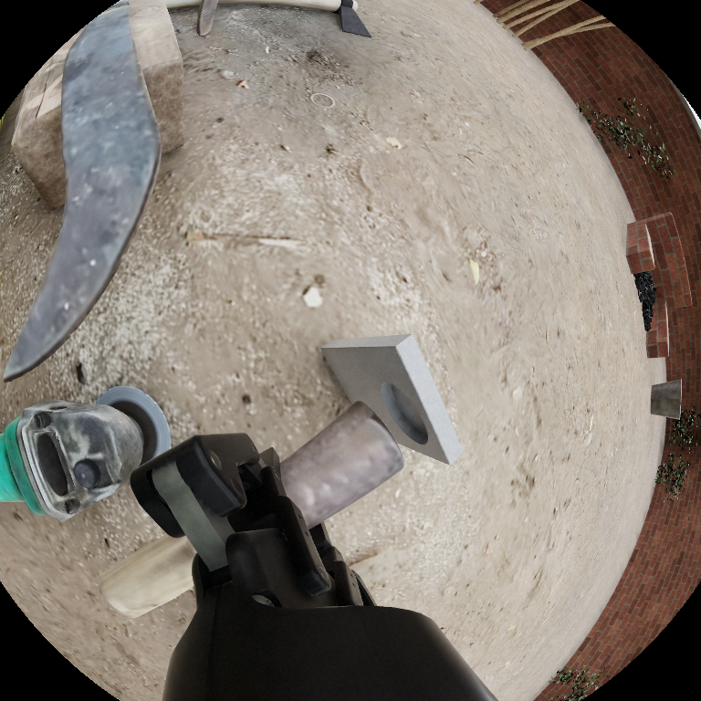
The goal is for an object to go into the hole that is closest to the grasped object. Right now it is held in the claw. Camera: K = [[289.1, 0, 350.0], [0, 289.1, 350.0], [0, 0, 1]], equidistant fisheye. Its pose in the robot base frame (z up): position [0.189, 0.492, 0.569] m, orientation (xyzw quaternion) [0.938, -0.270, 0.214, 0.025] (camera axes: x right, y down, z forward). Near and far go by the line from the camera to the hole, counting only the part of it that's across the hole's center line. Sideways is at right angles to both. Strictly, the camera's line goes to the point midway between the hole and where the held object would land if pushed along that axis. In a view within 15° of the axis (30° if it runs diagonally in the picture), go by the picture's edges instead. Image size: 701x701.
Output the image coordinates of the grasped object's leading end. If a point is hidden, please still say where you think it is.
(379, 435)
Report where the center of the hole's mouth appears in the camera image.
(403, 414)
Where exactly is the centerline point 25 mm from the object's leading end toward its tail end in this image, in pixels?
(349, 458)
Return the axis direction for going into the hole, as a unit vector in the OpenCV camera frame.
[0.76, -0.52, 0.39]
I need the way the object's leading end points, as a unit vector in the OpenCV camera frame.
[0.78, -0.50, 0.38]
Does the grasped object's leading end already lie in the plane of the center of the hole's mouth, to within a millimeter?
no
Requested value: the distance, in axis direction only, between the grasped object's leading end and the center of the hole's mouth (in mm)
28 mm
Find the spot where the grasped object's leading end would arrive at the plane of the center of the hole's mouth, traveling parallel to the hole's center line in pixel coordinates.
(410, 409)
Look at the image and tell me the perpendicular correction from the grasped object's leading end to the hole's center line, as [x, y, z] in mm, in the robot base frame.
[0.0, -6.7, -12.7]
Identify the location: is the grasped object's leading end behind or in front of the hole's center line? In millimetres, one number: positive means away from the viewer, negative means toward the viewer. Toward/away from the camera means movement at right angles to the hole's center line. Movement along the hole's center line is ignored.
-14
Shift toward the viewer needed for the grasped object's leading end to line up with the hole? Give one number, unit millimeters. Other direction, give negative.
-14
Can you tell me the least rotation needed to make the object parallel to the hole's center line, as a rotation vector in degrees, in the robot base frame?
[0, 1, 1]
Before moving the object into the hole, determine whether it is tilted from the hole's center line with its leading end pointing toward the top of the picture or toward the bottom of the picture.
down
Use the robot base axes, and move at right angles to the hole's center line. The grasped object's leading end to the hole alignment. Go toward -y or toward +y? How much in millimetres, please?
-y, 7 mm
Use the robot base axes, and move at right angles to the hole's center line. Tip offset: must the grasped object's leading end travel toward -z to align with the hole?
yes
